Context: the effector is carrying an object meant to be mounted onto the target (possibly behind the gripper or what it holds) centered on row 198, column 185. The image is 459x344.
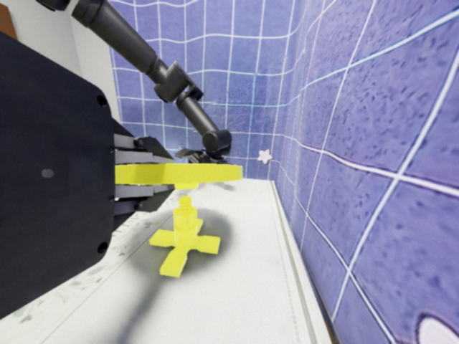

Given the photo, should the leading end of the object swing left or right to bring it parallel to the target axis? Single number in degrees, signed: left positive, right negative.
0

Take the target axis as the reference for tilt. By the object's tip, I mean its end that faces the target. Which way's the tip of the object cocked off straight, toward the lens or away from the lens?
Toward

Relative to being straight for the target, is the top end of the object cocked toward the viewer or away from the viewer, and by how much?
Away from the viewer, 19°

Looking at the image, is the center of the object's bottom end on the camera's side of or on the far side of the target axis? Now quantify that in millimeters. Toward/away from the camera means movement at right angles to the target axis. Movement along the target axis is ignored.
Hard to tell from this view: somewhere between 6 mm to the camera's side and 10 mm to the far side. A closer look or another angle would help.
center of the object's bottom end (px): [185, 187]
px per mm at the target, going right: 0.6
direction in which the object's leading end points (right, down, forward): [0.02, 1.00, -0.02]
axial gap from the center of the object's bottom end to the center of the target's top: 20 mm
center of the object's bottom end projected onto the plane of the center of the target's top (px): [186, 198]
